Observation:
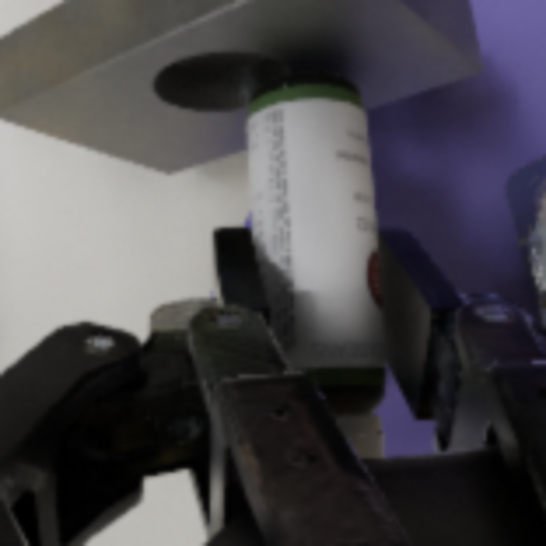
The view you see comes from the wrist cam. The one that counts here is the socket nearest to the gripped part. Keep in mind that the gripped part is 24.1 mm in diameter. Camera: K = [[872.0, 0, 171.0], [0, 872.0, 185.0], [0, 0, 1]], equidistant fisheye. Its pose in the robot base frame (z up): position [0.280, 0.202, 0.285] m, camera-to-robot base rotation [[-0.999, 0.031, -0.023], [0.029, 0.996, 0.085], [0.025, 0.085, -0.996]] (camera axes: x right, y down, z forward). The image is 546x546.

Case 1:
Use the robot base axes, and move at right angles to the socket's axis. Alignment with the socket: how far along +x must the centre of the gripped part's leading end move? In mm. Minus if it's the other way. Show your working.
Move right ≈ -16.4 mm, along [-0.99, -0.06, 0.13]
Move farther from the camera ≈ -2.9 mm, along [-0.14, 0.39, -0.91]
x: -16.4 × -0.99 + -2.9 × -0.14 = 16.6 mm
So: 16.6

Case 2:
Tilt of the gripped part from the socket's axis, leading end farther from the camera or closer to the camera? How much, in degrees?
closer, 1°

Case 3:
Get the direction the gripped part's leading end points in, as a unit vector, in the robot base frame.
[-0.02, -0.92, -0.39]

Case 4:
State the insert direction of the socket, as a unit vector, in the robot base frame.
[0.00, -0.92, -0.40]

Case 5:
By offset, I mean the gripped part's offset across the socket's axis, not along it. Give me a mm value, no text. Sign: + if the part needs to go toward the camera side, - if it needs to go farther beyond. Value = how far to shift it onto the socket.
2.9

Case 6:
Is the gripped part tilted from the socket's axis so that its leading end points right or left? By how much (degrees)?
right, 1°

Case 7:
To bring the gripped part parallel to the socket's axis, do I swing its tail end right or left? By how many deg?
right, 1°
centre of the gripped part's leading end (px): (304, 91)
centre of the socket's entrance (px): (222, 83)
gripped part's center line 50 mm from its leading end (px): (320, 337)
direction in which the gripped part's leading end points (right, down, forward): [-0.02, -0.95, 0.31]
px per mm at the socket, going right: 4.9
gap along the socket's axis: 1.9 mm
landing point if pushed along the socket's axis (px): (303, 83)
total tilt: 1°
